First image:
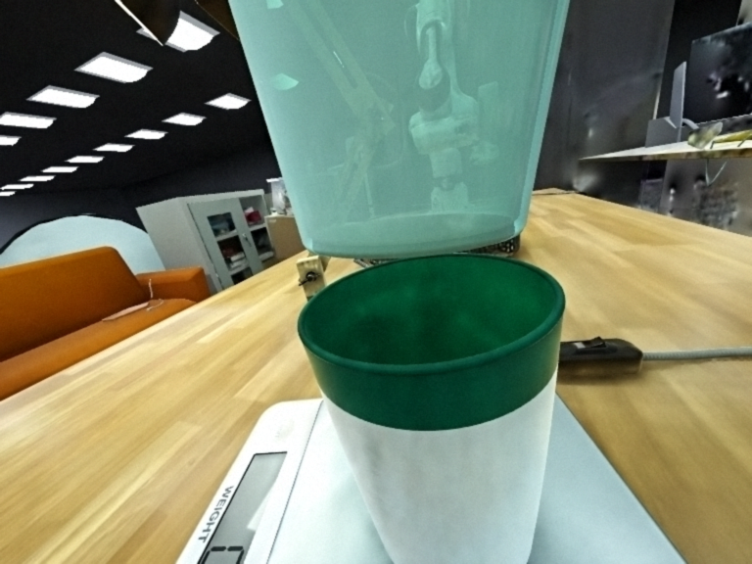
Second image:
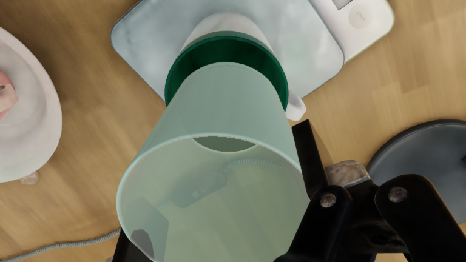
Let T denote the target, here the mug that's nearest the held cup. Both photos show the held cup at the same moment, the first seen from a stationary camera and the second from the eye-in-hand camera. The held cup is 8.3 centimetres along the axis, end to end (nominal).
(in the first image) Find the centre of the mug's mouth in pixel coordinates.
(417, 288)

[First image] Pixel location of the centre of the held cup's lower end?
(408, 235)

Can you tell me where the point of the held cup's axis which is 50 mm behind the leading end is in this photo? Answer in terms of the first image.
(394, 16)

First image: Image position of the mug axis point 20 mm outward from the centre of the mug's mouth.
(408, 224)

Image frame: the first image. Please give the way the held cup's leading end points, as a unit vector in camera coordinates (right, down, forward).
[0.10, 0.94, 0.32]

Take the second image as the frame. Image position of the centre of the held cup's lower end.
(227, 110)

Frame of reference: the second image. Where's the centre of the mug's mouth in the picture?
(226, 98)

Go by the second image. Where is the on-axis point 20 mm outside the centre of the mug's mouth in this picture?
(226, 112)

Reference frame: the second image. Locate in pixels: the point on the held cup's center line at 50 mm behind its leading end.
(222, 165)

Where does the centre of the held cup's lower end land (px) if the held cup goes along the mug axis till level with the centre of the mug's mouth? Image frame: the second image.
(227, 98)

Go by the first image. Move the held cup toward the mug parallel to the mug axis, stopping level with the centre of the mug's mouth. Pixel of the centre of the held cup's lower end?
(415, 288)

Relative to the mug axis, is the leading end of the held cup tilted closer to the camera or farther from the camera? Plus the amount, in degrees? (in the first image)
Closer, 2°

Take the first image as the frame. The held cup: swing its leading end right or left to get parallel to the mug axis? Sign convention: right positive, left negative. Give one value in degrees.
5

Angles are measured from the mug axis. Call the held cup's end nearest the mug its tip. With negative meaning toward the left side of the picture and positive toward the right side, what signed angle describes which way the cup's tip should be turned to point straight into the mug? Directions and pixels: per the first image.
+5°

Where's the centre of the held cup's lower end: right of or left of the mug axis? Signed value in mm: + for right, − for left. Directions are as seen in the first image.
-0.4

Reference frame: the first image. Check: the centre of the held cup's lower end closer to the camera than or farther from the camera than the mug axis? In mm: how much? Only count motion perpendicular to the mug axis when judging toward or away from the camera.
Farther, 0.2 mm
